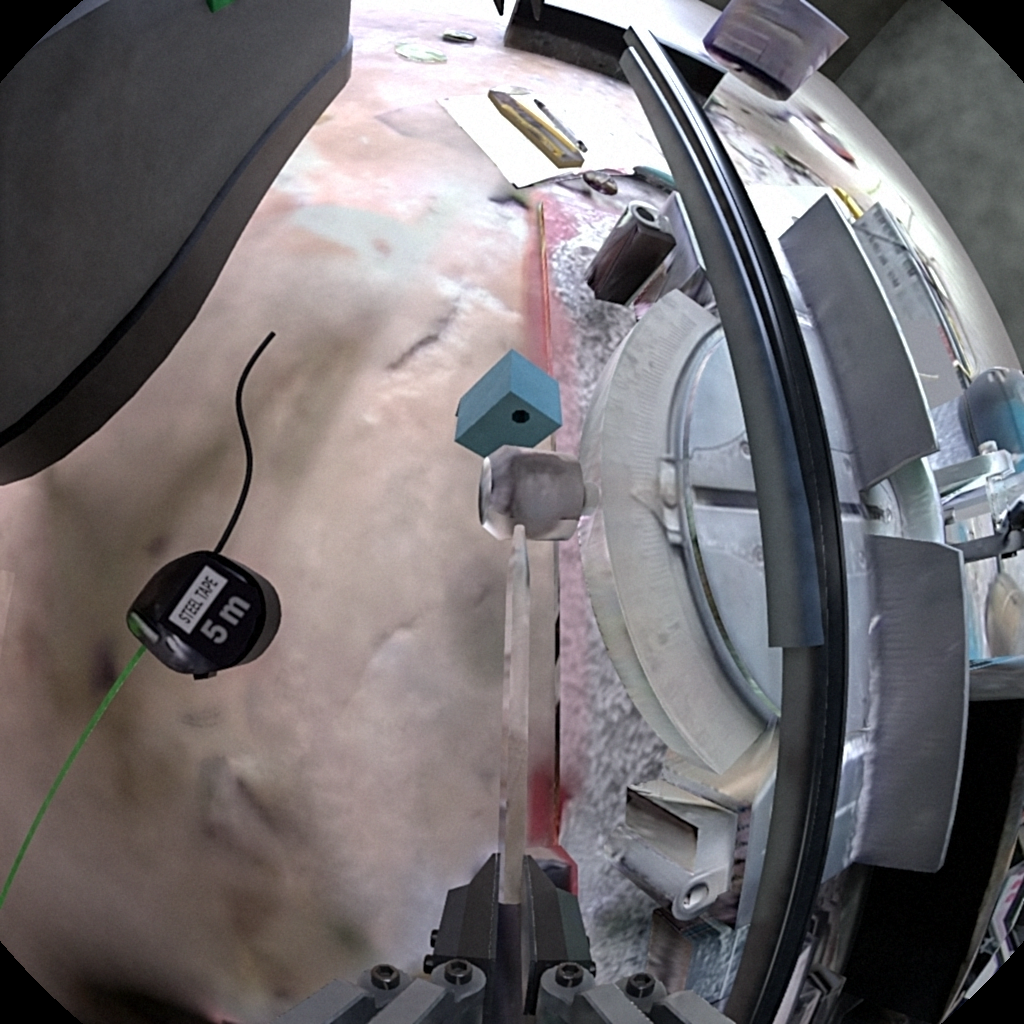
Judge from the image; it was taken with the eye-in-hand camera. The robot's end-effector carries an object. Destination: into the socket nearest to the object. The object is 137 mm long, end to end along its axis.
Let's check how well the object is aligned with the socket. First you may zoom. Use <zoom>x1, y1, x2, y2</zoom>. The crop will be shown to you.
<zoom>350, 330, 610, 590</zoom>
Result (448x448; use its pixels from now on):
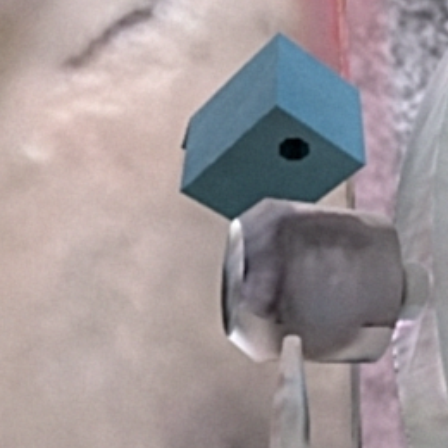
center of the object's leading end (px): (292, 339)
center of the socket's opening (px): (293, 149)
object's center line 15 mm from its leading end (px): (291, 398)
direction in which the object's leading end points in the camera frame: [0.02, -0.84, 0.54]
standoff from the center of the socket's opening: 71.7 mm
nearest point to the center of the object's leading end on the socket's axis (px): (292, 355)
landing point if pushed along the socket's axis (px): (293, 132)
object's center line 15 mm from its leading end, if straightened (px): (291, 396)
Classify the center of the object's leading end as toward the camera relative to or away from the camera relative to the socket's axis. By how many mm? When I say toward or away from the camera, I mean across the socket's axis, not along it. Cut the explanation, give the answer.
6.5 mm toward
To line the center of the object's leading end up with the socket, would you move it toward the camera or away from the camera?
away
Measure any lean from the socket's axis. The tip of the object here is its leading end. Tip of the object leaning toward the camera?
Yes
